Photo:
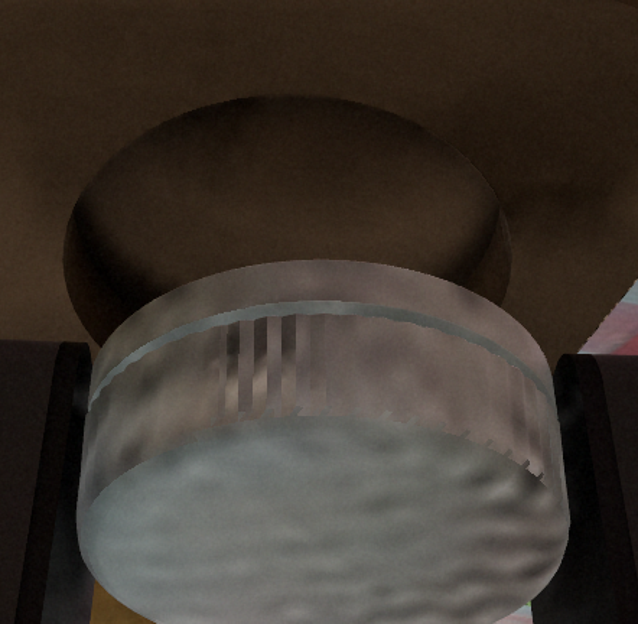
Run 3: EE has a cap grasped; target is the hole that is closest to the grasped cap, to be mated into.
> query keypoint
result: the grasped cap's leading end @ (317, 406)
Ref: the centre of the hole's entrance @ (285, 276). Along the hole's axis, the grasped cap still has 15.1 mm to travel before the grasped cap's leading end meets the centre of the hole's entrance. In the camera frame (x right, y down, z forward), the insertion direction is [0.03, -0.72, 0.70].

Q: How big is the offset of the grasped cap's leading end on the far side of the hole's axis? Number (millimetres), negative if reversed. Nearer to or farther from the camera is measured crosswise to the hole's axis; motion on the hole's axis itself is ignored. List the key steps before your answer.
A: Leading end at (317, 406), hole at (285, 276)
Gap along the axis ≈ 15.1 mm
Pushed straight in, it lands at (313, 271)
Its miss has a component of 4.6 px toward the camera
Scale that way ≈ 8.37 px/mm
Offset = 4.6 / 8.37 = 0.5 mm
Answer: -0.5
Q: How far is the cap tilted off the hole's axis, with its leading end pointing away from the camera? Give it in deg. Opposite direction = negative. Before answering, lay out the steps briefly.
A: If it were straight, the cap would be seen about 50° from end-on
It's seen about 56° from end-on
Its back end leans 56 - 50 = 6° away from the camera, so its leading end points toward the camera
Answer: -6
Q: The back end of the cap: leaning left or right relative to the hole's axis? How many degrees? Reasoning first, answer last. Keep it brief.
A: Leading end at (317, 406)
10 mm back along its center line: (318, 520)
If it were straight, that would be at (320, 512)
The difference has a component of 2.2 px left
At about 13.8 px/mm, that's 2.2 / 13.8 = 0.2 mm
Its back end leans asin(0.2 / 10) = 1° that way, so its leading end points right
Answer: left, 1°
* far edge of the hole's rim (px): (289, 418)
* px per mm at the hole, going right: 11.6
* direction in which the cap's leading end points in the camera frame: [0.04, -0.79, 0.62]
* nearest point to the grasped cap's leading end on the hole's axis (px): (286, 411)
